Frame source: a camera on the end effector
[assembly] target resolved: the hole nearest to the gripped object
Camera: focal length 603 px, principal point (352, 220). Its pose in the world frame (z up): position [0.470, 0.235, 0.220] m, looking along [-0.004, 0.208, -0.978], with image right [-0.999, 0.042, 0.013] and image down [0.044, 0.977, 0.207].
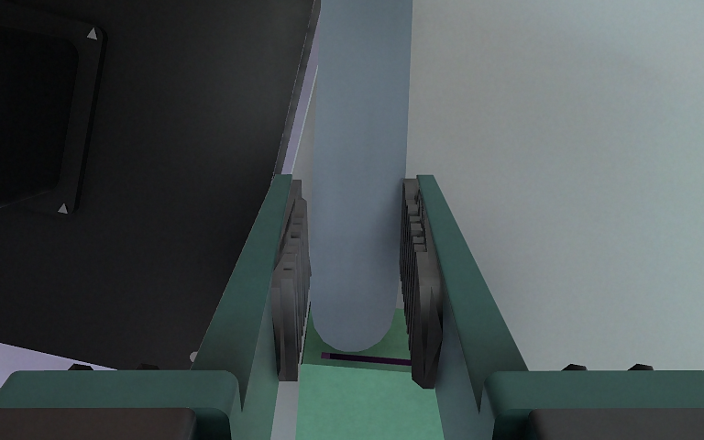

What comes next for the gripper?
Swing the gripped object's tail end 3° right and 9° farther from the camera, pivoting on its leading end. Roll it 3° clockwise, as seen from its tail end. Move the gripped object 6.2 mm right and 0.5 mm farther from the camera. Then slide it straight in.
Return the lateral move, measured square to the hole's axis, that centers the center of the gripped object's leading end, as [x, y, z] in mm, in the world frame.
[-6.2, 0.8, 0.0]
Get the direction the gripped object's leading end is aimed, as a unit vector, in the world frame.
[0.07, 0.94, -0.34]
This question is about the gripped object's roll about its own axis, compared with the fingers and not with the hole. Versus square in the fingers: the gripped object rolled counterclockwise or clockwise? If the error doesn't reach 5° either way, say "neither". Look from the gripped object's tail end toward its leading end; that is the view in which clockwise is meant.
neither
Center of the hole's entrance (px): (371, 359)
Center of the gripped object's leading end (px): (351, 349)
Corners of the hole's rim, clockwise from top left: (330, 353), (413, 360), (413, 365), (329, 358)
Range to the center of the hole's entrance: 17.8 cm
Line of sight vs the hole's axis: 54°
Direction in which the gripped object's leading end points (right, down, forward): [-0.03, 0.85, 0.53]
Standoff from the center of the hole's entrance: 3.0 mm
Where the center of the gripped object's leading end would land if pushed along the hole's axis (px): (350, 357)
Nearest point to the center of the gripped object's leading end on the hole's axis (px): (372, 351)
